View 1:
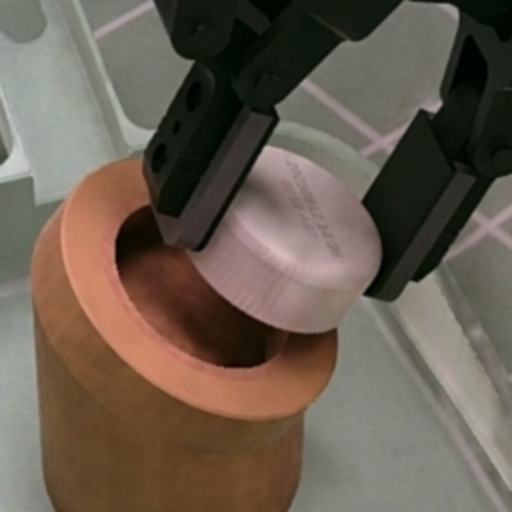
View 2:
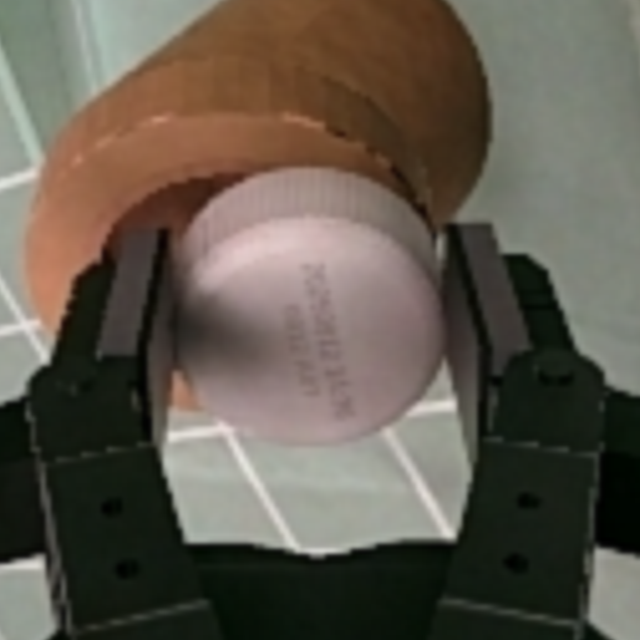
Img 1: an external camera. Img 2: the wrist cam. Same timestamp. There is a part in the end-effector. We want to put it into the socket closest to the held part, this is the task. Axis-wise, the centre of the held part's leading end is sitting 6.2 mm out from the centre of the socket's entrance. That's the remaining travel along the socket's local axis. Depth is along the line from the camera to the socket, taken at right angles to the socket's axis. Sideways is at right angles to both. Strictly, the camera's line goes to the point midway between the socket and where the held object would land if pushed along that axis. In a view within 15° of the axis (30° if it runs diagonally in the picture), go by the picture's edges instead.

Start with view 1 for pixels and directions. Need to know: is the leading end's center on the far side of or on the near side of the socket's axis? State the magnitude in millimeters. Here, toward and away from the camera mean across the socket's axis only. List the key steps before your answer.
View 1: leading end at [264, 262], socket at [203, 284]
View 2: leading end at [306, 279], socket at [231, 276]
Let g be the gap along the axis, d the offset away from view 1's camera, and s the offset to the right in view 1
s ≈ 6.5 mm
In view 1 it looks 11.9 mm out along the axis: 0.77 g + 0.64 d = 11.9
In view 2 it looks 0.3 mm out along the axis: 0.69 g - 0.59 d + 0.41 s = 0.3
Solving: g = 6.1 mm, d = 11.2 mm
Answer: Far side, 11.2 mm
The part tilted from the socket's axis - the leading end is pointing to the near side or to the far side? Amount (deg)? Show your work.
If it were straight, the part would be seen about 51° from end-on
It's seen about 58° from end-on
Its rear end leans 58 - 51 = 7° to the far side, so its leading end points to the near side
Answer: Near side, 7°
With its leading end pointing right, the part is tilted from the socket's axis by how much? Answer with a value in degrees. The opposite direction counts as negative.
+5
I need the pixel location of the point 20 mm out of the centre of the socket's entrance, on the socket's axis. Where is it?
[252, 228]
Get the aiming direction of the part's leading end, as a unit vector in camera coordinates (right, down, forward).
[-0.49, 0.69, 0.53]
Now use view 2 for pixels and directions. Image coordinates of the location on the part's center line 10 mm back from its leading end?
[308, 319]
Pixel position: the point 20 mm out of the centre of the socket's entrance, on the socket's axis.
[229, 371]
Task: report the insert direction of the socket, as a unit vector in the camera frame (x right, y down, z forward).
[0.00, -0.55, 0.84]
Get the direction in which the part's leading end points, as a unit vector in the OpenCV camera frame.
[0.00, -0.42, 0.91]
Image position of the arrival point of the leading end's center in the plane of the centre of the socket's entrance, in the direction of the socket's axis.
[305, 252]
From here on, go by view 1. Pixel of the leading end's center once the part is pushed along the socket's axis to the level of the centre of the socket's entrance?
[249, 279]
